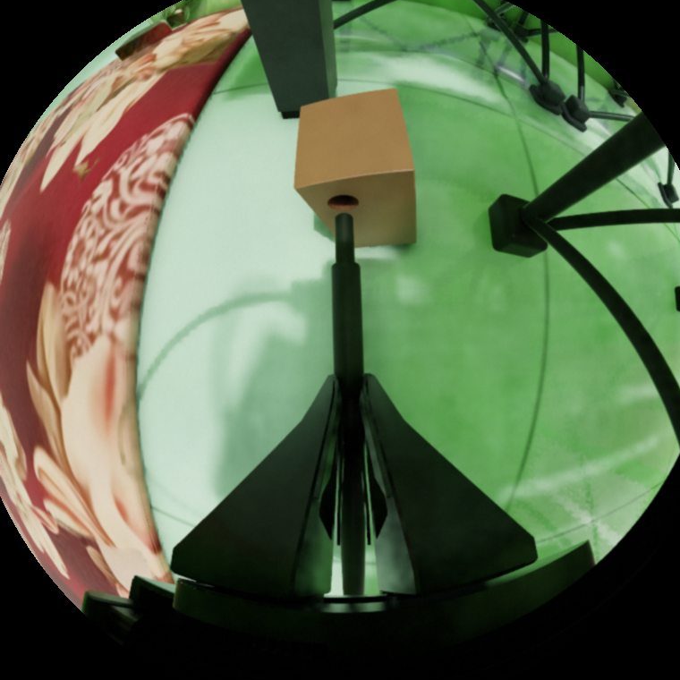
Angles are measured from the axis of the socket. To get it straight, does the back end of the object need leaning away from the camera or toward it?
Away from the camera

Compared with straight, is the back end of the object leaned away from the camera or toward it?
Toward the camera

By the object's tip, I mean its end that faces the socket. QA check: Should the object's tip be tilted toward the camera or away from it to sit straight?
The tip should be tilted 2° toward the camera.

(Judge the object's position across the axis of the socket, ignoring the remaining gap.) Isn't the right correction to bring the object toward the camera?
Yes

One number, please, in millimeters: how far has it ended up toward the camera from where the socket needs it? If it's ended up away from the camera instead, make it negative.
-5.5 mm

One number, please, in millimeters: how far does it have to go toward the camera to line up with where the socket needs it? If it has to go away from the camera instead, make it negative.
+5.5 mm
